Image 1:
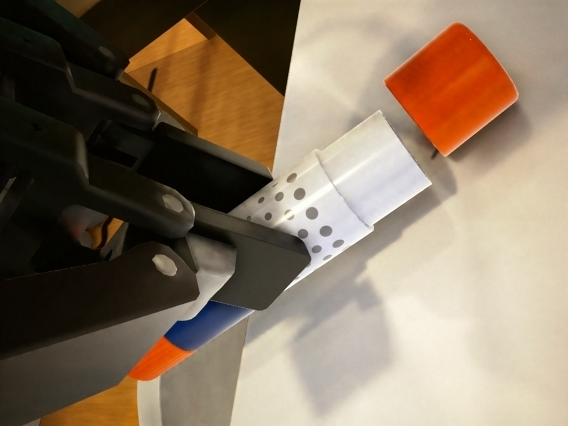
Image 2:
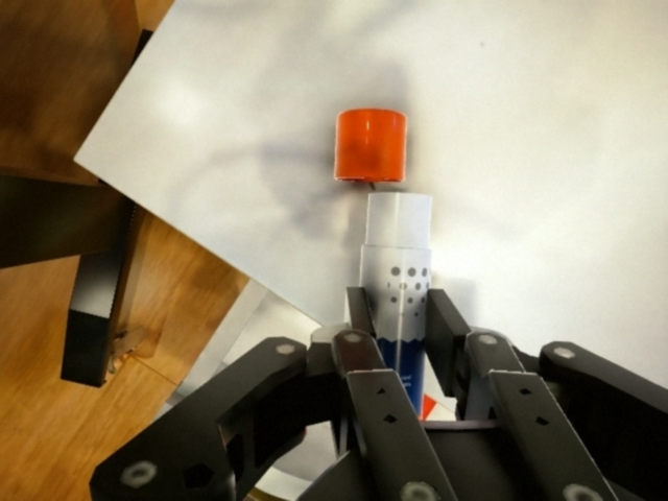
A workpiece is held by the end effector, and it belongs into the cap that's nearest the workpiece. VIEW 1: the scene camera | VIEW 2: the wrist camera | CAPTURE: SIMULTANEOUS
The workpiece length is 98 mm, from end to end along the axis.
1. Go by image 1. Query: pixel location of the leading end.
[405, 146]
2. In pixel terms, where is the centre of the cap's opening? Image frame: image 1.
[413, 118]
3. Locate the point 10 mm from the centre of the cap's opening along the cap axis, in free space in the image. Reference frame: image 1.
[384, 141]
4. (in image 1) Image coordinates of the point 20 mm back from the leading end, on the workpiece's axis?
[342, 190]
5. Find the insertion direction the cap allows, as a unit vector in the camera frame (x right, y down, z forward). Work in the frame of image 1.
[0.75, -0.61, -0.27]
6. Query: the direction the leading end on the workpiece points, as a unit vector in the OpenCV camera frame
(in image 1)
[0.79, -0.56, -0.24]
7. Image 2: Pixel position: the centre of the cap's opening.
[369, 180]
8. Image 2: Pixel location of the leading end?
[400, 195]
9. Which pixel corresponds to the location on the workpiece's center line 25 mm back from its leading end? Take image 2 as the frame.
[395, 262]
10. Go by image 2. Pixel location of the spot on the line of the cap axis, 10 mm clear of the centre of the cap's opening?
[368, 206]
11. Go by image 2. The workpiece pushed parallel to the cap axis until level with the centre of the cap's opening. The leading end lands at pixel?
[400, 180]
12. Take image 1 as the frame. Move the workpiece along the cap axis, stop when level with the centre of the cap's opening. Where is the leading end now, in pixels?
[423, 132]
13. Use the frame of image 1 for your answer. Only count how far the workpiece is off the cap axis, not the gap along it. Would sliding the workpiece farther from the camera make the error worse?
No
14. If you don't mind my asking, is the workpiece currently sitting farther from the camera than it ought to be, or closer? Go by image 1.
closer
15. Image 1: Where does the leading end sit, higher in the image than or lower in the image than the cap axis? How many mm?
4.5 mm lower
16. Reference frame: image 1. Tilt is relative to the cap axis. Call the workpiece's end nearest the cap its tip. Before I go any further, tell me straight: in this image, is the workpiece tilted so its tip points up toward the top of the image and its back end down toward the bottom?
No
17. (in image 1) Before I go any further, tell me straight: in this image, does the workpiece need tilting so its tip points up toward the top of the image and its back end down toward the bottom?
Yes
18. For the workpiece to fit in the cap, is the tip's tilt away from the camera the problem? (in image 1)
Yes
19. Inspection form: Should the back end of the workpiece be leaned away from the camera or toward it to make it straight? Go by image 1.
The back end should be leaned 2.0° away from the camera.
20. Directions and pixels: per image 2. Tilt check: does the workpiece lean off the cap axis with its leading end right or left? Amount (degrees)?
0.8° right
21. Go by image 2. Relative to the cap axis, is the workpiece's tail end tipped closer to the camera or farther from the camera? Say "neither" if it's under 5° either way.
neither
